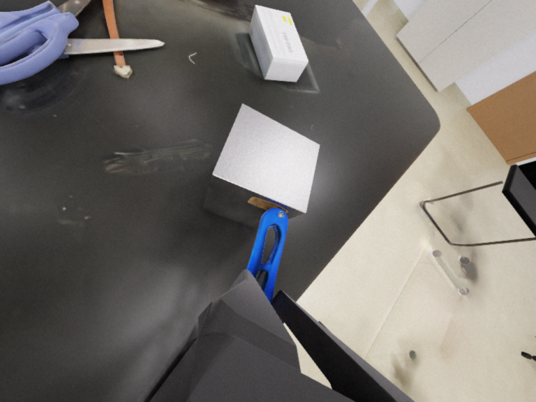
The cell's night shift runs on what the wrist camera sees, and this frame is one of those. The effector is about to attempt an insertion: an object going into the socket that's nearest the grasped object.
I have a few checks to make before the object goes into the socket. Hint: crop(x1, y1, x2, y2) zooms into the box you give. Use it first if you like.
crop(180, 170, 330, 320)
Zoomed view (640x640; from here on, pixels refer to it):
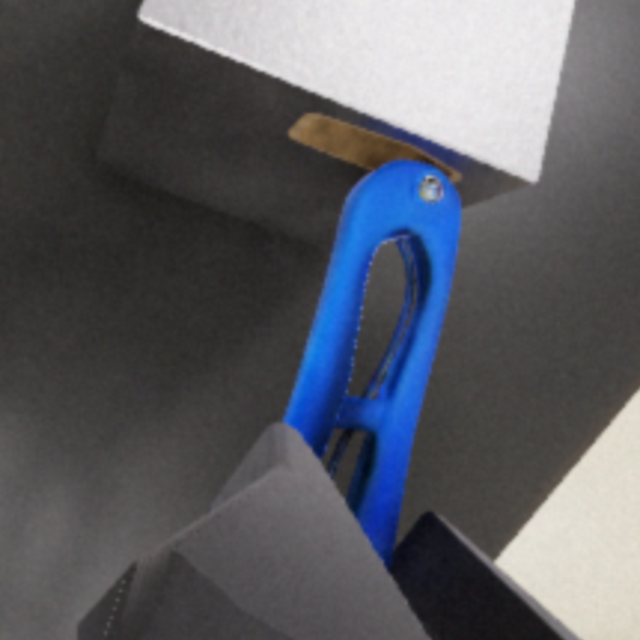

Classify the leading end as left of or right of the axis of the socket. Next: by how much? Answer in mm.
6.7 mm right

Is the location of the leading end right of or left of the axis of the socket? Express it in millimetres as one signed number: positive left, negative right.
-6.7

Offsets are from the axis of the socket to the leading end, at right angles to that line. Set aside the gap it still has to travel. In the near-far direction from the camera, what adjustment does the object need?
Move it farther from the camera.

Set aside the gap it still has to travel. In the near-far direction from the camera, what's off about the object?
It's too near the camera.

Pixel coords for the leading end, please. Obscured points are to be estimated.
(417, 166)

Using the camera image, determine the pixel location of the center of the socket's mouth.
(377, 153)

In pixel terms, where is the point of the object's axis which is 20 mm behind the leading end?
(385, 291)

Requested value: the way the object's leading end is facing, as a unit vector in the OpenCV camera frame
[0.26, -0.91, 0.34]

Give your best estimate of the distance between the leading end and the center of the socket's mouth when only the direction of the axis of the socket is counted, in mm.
1.3

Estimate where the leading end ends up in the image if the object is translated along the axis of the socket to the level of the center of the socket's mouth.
(419, 158)

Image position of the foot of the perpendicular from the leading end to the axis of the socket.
(375, 161)

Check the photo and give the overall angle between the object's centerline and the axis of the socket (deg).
2
